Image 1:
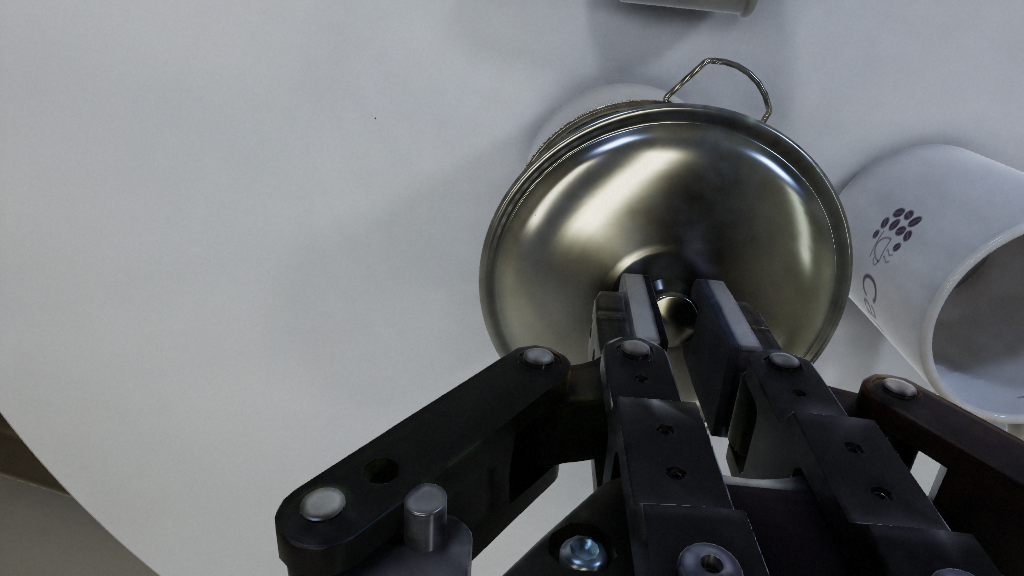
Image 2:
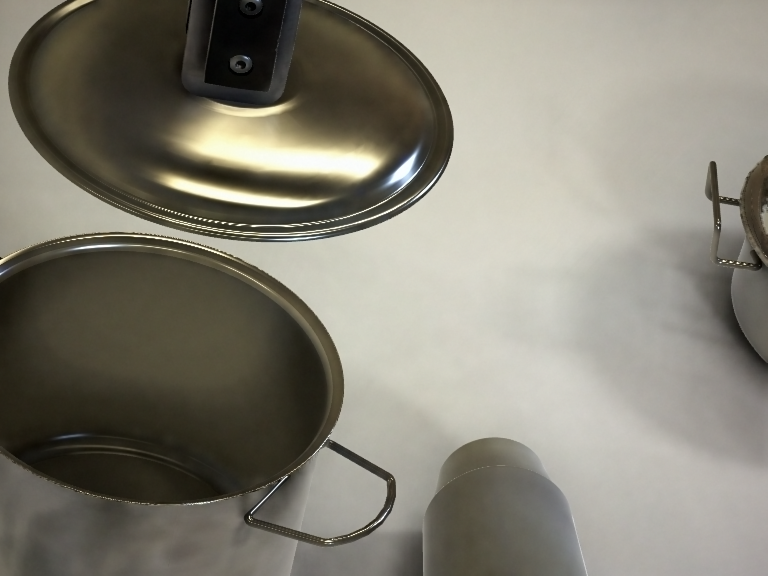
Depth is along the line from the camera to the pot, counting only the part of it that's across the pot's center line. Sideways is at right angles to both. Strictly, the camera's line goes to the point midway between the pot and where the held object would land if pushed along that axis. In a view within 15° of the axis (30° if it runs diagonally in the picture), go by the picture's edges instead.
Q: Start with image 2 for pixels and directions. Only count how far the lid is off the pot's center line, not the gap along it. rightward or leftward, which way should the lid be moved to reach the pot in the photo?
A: leftward

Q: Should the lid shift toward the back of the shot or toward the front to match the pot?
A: Toward the front

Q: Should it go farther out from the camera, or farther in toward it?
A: Farther in toward the camera, 3.2 mm.
